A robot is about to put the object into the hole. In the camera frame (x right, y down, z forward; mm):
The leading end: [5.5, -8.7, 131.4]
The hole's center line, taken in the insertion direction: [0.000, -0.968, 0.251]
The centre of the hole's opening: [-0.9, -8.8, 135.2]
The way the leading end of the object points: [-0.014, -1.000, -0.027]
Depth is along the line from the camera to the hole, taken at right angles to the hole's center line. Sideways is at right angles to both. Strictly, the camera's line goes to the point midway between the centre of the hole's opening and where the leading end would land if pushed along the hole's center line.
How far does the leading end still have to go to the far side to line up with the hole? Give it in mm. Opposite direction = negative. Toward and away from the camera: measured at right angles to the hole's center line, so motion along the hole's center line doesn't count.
+3.5
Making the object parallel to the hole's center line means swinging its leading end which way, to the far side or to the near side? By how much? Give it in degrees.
Far side, 16 degrees
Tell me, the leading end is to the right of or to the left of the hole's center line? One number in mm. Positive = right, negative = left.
+6.5
